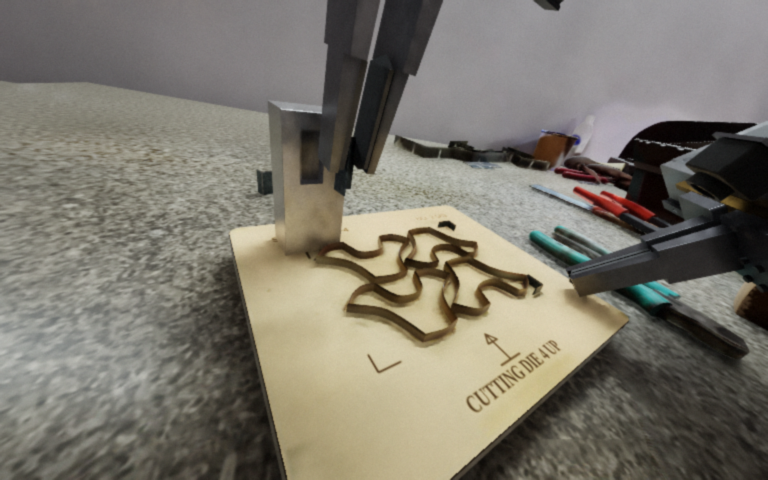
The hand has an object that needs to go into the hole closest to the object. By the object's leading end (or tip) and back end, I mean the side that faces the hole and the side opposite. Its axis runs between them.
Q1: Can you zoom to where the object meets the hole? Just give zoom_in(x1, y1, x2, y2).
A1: zoom_in(260, 80, 390, 210)
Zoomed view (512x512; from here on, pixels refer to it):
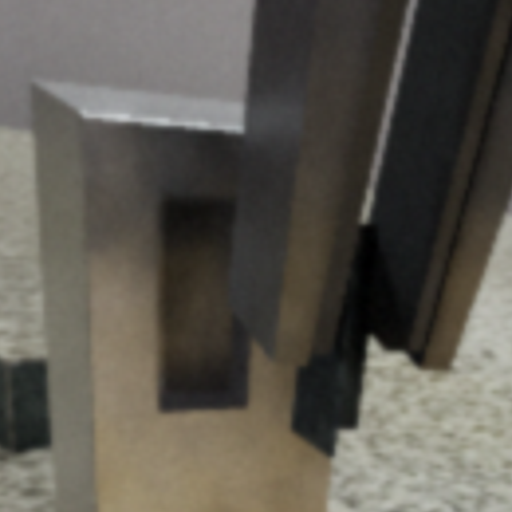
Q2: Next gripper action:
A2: Tilt the object's back end 5 degrees toward the bottom of the picture, pivoting on its leading end. Twist it 5 degrees anticlockwise, as seen from its back end. Shift the object 8.8 mm to the left and 2.2 mm toward the bottom of the picture. Then slide it straight in.
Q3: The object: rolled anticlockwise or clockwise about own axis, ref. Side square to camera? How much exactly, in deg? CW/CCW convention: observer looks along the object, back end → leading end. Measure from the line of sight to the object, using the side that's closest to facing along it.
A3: anticlockwise, 20 degrees
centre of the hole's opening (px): x=206, y=309
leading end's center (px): x=333, y=328
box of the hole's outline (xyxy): [158, 194, 257, 412]
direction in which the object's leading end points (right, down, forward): [-0.55, -0.44, 0.71]
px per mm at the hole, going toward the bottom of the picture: 7.5
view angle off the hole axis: 26 degrees
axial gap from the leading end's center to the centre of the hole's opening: 20.5 mm
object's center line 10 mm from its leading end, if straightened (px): x=370, y=356
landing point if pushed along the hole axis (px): x=266, y=280
